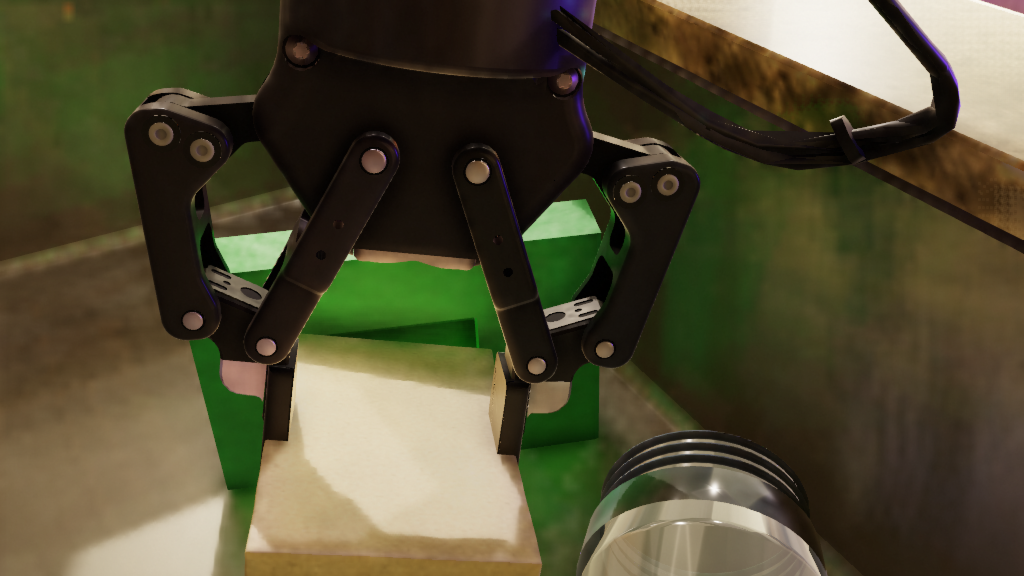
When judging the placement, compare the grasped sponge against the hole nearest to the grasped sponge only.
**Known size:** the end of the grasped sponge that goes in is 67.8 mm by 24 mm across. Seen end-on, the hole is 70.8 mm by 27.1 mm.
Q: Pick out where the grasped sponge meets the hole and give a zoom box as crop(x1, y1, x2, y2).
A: crop(200, 196, 580, 576)
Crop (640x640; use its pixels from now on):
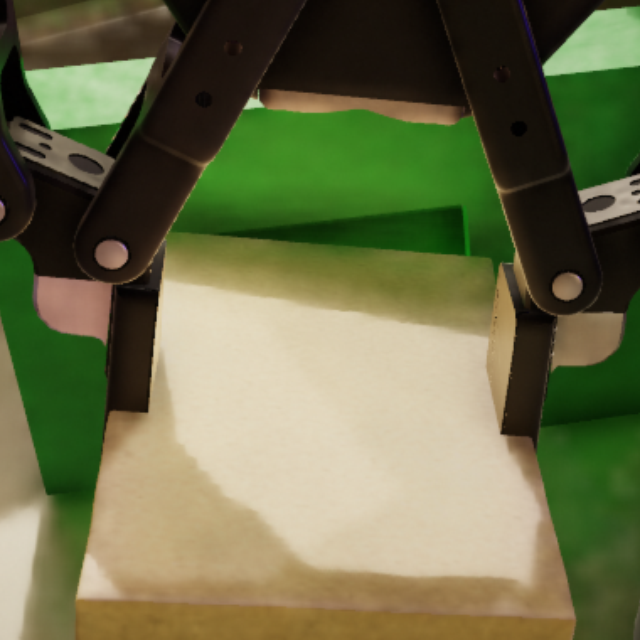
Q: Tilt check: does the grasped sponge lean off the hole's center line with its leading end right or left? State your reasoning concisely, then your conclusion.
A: Leading end at x=316, y=295
50 mm back along its center line: x=318, y=434
If it were straight, that would be at x=330, y=467
The difference has a component of 10.2 px left
At about 5.82 px/mm, that's 10.2 / 5.82 = 1.8 mm
Its back end leans asin(1.8 / 50) = 2° that way, so its leading end points right
So: right
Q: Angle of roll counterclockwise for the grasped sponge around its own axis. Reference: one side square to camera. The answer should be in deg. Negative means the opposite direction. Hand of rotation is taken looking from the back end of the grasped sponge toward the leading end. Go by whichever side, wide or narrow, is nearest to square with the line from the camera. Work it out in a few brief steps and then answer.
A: Across its leading end, its midline runs from x=142, y=282 to x=483, y=307
Square to the camera, that would run from x=142, y=299 to x=485, y=291
So it's rolled about 6° clockwise
So: -6
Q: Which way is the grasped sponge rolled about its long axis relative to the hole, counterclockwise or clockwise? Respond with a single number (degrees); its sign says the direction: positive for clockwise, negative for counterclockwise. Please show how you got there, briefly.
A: Across its leading end, its midline runs from x=142, y=282 to x=483, y=307
Matched to the hole, that would run from x=144, y=313 to x=485, y=277
So it's rolled about 12° clockwise
So: 12
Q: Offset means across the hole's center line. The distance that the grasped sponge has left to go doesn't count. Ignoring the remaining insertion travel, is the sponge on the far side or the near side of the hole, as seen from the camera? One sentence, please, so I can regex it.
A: It is on the near side.
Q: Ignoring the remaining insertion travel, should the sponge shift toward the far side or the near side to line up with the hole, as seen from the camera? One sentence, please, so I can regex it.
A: It should shift toward the far side.
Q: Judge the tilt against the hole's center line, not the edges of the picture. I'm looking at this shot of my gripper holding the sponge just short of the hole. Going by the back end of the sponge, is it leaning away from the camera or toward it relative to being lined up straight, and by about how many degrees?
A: Toward the camera, 8°
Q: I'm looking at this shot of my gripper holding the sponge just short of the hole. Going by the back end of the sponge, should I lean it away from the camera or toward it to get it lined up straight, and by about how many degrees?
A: Away from the camera, 8°
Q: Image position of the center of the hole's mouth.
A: x=298, y=278
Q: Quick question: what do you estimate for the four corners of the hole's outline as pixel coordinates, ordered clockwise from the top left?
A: x=112, y=245, x=467, y=203, x=474, y=309, x=134, y=351
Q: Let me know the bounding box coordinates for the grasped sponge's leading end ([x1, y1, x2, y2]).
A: [139, 228, 491, 358]
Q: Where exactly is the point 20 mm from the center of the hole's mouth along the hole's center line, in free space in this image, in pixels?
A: x=303, y=339
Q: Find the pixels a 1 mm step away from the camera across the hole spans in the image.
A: 3.9
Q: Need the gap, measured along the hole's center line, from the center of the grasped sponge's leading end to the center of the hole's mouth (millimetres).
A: 10.3 mm
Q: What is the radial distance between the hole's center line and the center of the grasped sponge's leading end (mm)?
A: 4.5 mm
